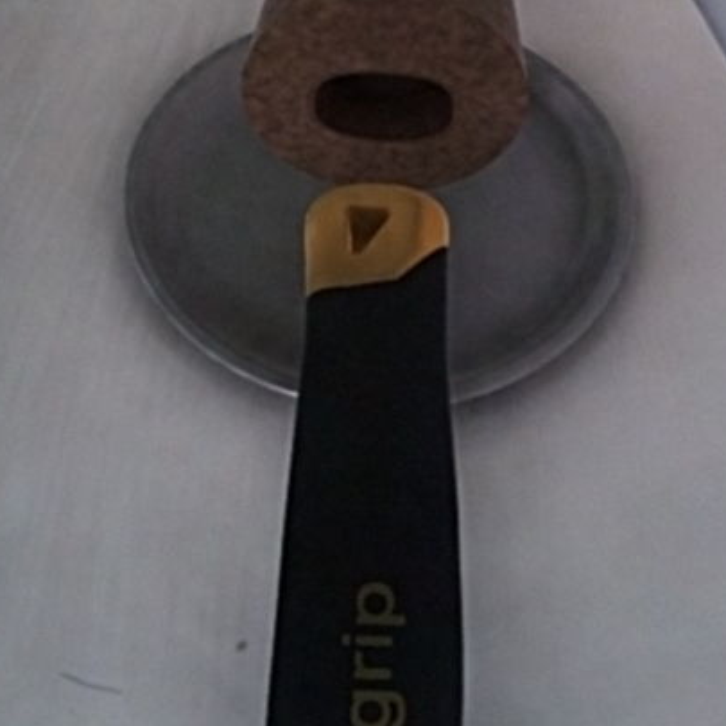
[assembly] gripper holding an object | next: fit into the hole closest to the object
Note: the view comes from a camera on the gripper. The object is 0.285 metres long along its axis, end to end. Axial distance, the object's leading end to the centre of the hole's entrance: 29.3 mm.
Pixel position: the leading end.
[377, 204]

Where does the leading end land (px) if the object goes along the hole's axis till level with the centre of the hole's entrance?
[382, 126]

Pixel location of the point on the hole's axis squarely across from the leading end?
[378, 187]

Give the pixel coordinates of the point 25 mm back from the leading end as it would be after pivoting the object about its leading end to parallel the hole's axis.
[371, 283]

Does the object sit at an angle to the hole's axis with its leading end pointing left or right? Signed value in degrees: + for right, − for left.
-1.4

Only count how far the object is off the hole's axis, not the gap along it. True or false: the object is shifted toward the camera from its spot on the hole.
False

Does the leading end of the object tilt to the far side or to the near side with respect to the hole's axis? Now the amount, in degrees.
Far side, 5.9°

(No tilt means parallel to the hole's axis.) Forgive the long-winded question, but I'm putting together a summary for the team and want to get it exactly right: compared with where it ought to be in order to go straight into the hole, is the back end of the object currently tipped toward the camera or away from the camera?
Toward
